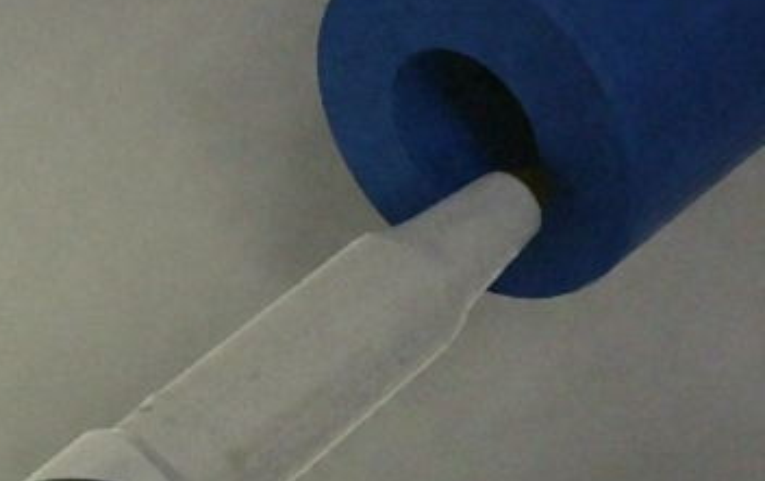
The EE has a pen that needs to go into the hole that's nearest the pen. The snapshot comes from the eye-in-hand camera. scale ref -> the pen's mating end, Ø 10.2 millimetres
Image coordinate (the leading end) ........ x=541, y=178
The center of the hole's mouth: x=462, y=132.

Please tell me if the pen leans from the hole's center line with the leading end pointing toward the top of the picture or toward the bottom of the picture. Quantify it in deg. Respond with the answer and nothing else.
2° up

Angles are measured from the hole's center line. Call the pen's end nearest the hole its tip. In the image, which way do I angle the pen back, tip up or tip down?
Tip down

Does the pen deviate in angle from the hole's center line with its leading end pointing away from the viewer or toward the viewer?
toward

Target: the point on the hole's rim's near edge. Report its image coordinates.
x=512, y=92

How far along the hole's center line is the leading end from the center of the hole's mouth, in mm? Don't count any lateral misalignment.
0 mm

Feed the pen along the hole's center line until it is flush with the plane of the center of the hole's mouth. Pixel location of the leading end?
x=542, y=177

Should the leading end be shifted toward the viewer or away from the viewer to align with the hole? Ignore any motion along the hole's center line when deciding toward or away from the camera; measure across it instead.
away

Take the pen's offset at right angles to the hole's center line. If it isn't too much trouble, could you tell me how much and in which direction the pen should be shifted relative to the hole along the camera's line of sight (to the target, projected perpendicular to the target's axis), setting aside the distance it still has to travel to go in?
3 mm away from the camera

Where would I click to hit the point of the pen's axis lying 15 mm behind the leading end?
x=361, y=326
